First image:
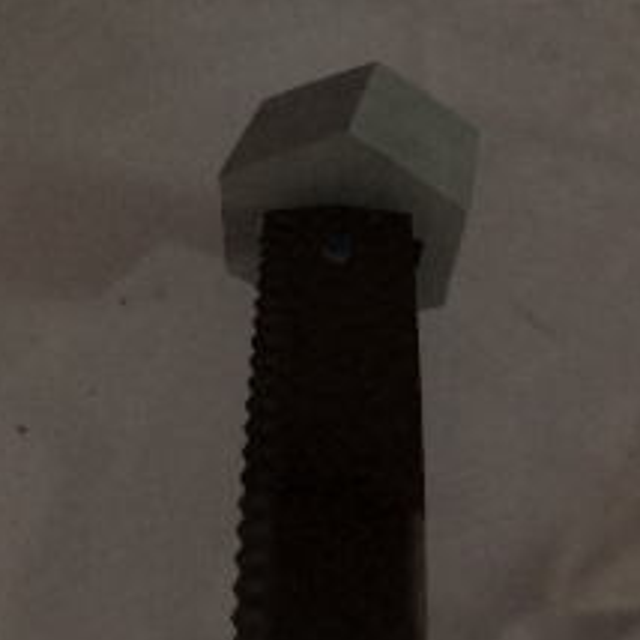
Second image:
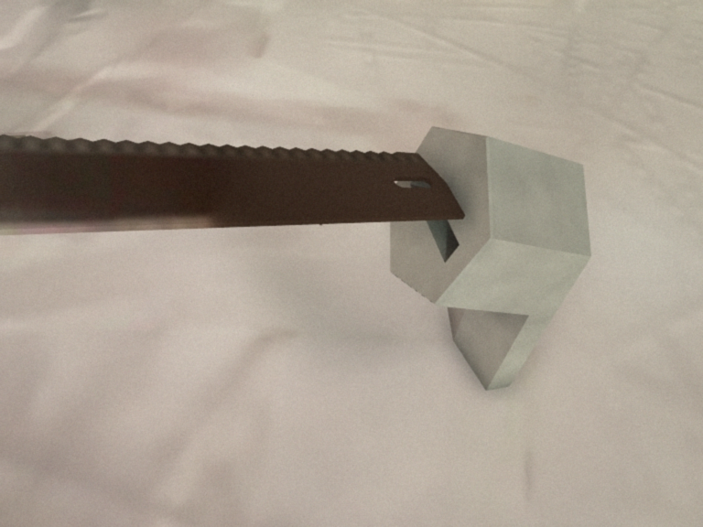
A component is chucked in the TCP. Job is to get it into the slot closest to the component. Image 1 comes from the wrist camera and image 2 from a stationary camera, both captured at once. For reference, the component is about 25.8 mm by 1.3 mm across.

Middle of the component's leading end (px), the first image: x=338, y=206
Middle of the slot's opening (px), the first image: x=338, y=240
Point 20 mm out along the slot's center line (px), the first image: x=318, y=303
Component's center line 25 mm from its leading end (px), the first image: x=336, y=300
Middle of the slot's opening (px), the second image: x=432, y=212
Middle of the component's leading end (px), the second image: x=445, y=184
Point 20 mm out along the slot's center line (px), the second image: x=369, y=199
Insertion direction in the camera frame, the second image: [0.88, 0.12, 0.45]
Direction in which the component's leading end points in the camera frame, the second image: [0.87, -0.07, 0.49]
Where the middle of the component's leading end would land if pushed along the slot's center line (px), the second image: x=450, y=185
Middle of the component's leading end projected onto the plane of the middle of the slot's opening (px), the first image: x=339, y=202

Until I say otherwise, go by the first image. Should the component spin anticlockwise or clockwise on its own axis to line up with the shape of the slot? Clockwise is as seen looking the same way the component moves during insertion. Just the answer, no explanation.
Clockwise

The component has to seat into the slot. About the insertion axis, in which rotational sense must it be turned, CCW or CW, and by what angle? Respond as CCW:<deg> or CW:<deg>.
CW:3

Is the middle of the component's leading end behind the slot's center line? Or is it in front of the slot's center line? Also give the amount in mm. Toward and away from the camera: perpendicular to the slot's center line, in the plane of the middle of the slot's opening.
9 mm in front

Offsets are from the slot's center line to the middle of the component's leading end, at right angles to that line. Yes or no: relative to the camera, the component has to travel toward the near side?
No

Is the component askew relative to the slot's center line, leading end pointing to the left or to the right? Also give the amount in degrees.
10° left

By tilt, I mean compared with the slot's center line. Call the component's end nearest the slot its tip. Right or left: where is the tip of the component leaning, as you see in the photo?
left

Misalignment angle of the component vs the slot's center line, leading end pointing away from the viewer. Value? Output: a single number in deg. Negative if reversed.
-3

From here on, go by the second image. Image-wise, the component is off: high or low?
High

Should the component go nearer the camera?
No

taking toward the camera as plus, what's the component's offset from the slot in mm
+5 mm
